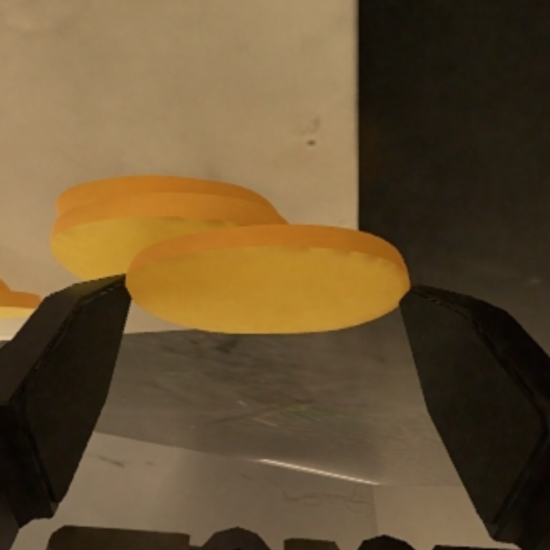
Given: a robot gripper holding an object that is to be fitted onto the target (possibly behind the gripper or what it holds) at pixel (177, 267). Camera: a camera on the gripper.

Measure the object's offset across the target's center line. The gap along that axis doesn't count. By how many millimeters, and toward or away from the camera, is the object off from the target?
5.6 mm toward the camera.
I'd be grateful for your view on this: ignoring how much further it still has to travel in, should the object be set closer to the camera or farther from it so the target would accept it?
farther
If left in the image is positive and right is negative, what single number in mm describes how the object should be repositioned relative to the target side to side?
+24.7 mm
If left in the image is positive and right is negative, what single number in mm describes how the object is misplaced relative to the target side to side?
-24.7 mm
